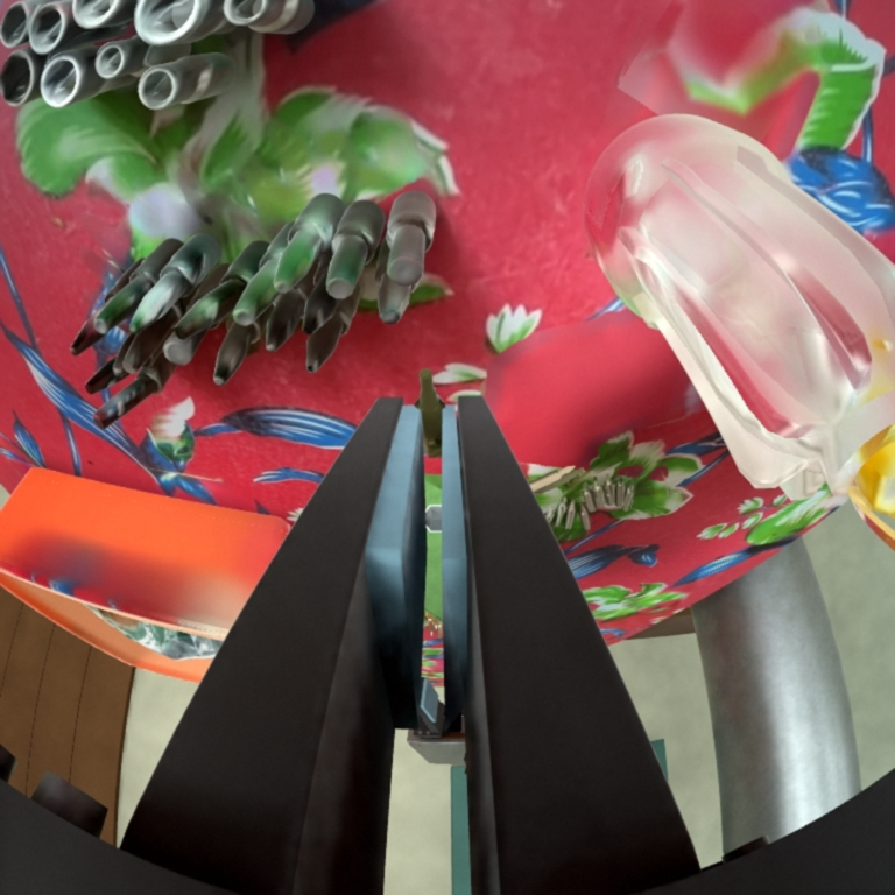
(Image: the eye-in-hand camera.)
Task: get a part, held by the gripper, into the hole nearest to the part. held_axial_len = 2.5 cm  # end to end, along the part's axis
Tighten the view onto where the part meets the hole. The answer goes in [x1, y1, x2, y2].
[260, 340, 560, 640]
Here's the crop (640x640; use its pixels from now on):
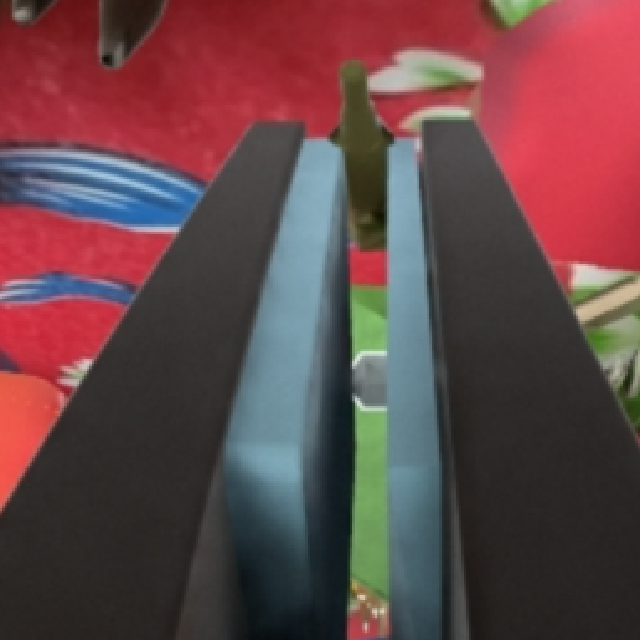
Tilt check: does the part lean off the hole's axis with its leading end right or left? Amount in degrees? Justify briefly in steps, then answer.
Leading end at (373, 233)
20 mm back along its center line: (357, 110)
If it were straight, that would be at (356, 108)
The difference has a component of 0.9 px right
At about 14.59 px/mm, that's 0.9 / 14.59 = 0.1 mm
Its tail end leans asin(0.1 / 20) = 0° that way
Answer: 0°
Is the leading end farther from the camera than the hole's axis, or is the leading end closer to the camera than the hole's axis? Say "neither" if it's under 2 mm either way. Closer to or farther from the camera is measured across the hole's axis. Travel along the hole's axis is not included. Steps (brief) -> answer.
Leading end at (373, 233), hole at (381, 380)
Gap along the axis ≈ 56.1 mm
Pushed straight in, it lands at (397, 401)
Its miss has a component of 22.8 px closer to the camera
Scale that way ≈ 6.67 px/mm
Offset = 22.8 / 6.67 = 3.4 mm
Answer: closer
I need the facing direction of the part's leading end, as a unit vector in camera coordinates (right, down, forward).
[0.03, 0.42, 0.90]
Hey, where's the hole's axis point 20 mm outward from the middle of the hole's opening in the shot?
(372, 335)
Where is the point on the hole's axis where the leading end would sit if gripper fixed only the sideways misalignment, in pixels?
(347, 202)
